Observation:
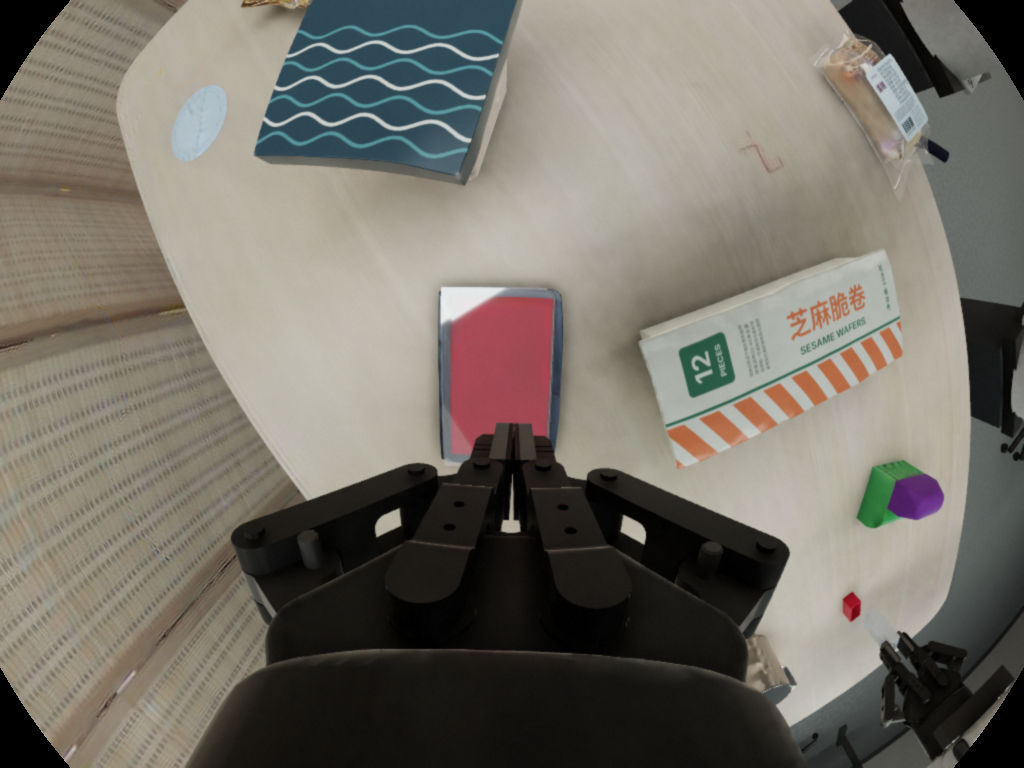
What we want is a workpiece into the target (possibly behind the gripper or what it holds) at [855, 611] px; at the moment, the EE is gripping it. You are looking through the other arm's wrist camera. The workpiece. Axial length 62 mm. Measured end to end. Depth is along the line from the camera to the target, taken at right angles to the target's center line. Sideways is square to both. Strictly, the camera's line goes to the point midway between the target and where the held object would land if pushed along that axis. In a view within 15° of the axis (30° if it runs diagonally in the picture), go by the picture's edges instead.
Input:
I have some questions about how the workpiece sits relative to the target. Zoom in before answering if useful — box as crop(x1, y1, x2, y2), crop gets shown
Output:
crop(810, 580, 910, 680)
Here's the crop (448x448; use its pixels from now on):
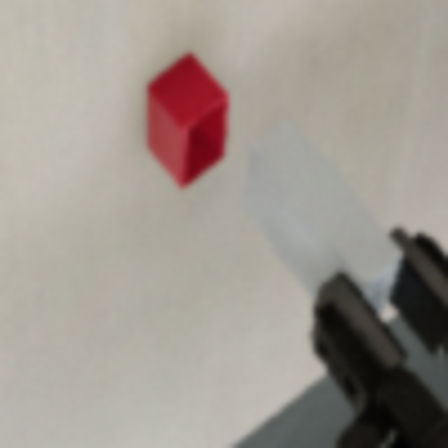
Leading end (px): (264, 162)
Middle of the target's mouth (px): (205, 143)
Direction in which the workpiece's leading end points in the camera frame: [0.03, -0.25, 0.97]
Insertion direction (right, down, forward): [0.03, -0.24, 0.97]
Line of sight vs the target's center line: 65.9°
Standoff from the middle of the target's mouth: 15.2 mm
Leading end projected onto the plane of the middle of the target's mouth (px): (237, 131)

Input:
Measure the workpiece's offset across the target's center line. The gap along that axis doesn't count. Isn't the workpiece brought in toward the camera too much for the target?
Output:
No

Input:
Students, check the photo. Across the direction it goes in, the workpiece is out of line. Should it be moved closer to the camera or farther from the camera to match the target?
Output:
Closer

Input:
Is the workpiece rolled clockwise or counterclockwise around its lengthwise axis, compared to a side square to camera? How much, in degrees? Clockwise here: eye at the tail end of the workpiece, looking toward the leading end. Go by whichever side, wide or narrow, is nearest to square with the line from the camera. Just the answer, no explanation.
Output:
23.7° clockwise

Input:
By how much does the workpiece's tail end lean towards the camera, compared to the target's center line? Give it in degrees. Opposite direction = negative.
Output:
0.0
